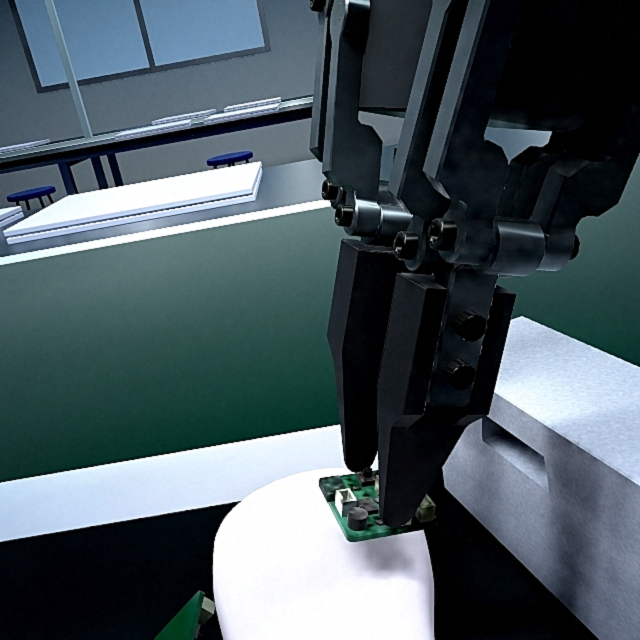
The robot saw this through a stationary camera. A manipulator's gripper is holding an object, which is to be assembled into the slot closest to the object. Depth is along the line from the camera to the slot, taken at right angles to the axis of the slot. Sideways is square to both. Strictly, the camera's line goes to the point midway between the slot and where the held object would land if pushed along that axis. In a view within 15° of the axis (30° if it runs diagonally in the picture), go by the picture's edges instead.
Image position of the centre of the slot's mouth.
[512, 449]
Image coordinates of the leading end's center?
[417, 488]
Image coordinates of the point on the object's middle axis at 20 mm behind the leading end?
[343, 499]
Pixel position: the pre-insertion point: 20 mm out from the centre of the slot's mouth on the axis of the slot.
[447, 474]
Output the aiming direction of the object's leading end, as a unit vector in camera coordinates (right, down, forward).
[0.95, -0.06, 0.30]
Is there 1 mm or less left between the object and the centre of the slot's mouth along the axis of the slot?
no
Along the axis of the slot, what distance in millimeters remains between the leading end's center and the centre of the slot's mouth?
29 mm
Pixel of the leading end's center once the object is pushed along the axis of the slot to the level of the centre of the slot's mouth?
[512, 450]
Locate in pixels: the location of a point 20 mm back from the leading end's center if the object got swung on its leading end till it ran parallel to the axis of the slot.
[346, 516]
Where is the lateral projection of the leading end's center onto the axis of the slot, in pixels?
[417, 486]
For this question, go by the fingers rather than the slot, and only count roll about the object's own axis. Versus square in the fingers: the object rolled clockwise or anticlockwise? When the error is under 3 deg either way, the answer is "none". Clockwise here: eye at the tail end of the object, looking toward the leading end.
none
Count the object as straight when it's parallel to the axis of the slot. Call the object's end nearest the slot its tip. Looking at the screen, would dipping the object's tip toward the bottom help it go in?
No
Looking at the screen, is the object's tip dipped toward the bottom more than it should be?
Yes
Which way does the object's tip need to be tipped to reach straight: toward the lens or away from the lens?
Toward the lens, by 6°.
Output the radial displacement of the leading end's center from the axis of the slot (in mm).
0 mm
